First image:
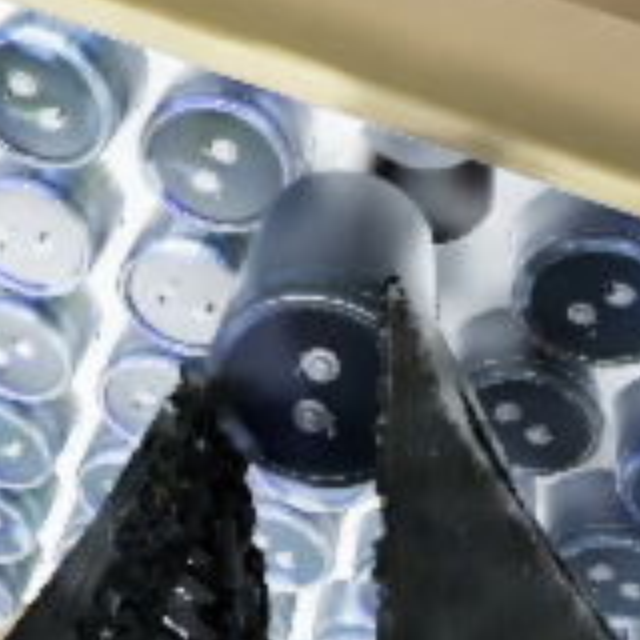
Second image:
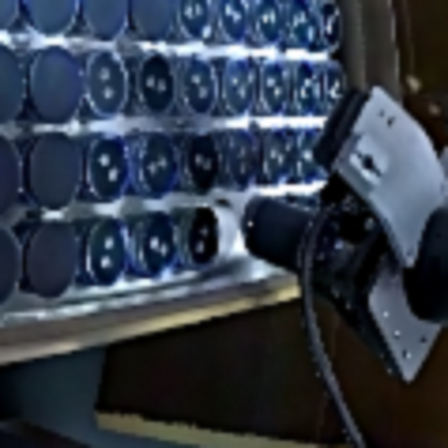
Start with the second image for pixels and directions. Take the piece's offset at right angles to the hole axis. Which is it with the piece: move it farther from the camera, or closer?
Move it closer to the camera, 12.4 mm.
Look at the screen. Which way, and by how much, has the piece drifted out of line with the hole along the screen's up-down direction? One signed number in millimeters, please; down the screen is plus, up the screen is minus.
-4.2 mm
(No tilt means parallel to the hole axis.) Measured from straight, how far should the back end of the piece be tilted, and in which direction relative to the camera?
2°, toward the camera
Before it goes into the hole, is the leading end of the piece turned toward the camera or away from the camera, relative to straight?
toward
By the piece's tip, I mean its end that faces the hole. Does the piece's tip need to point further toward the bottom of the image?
Yes
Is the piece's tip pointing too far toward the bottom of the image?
No
